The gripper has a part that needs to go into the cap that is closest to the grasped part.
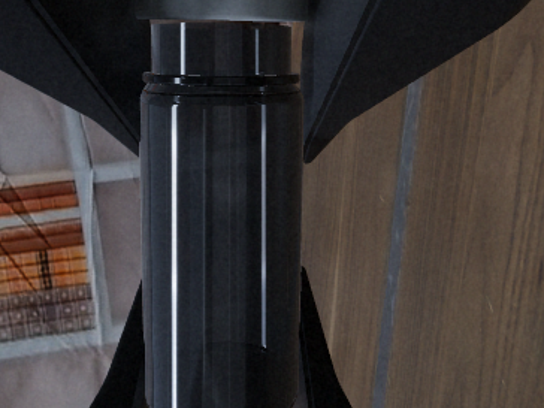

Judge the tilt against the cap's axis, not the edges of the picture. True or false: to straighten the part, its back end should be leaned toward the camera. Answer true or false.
false
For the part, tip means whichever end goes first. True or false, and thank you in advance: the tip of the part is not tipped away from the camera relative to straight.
False
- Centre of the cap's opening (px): (222, 20)
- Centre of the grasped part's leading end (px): (222, 26)
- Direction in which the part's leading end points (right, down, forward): [0.01, -0.99, -0.13]
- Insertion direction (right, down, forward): [0.01, -0.98, -0.18]
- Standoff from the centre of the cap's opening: 1 mm
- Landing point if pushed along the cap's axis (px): (222, 20)
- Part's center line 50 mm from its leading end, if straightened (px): (222, 243)
